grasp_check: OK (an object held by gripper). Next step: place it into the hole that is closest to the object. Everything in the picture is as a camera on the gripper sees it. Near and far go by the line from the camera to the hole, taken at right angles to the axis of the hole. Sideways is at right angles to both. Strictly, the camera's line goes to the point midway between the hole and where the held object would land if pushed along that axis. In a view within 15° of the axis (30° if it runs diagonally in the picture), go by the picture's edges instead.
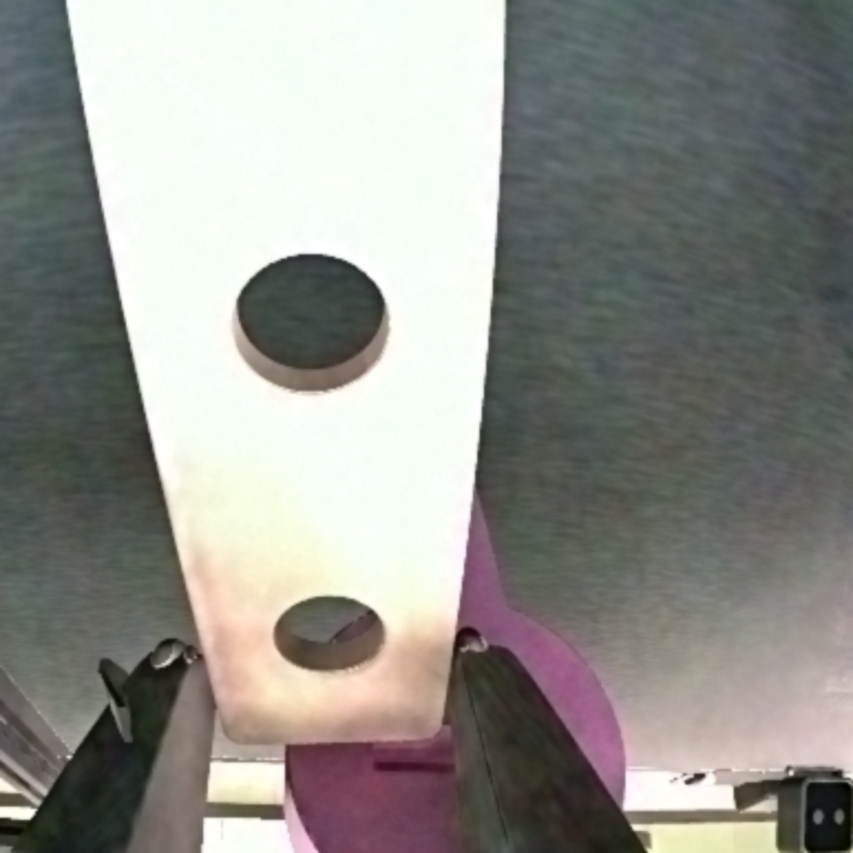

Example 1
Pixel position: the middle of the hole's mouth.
(466, 749)
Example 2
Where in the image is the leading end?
(333, 728)
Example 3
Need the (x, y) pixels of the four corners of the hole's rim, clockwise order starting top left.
(372, 722), (552, 729), (556, 775), (373, 770)
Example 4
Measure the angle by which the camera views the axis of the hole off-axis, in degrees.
24 deg
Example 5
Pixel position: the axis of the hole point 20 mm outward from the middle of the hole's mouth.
(500, 705)
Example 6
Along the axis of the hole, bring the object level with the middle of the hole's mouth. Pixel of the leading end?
(324, 771)
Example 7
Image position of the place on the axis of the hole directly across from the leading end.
(501, 704)
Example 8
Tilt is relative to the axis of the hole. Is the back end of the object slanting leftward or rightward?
It slants leftward.
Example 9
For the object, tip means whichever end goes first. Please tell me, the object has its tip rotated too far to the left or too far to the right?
Too far to the right.
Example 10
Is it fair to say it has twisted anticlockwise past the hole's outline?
Yes
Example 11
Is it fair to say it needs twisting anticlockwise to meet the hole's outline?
No
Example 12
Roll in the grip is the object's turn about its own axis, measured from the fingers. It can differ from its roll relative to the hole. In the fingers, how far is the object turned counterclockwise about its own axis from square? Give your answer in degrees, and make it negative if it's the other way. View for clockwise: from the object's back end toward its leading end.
+2
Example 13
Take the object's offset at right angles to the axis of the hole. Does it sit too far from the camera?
No.
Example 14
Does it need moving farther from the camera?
Yes.
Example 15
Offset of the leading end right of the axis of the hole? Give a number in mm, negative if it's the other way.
-19.5
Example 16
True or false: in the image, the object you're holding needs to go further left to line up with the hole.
False
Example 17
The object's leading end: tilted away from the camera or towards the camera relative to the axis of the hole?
Towards
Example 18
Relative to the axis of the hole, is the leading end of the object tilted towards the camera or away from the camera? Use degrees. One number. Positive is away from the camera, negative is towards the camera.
-11
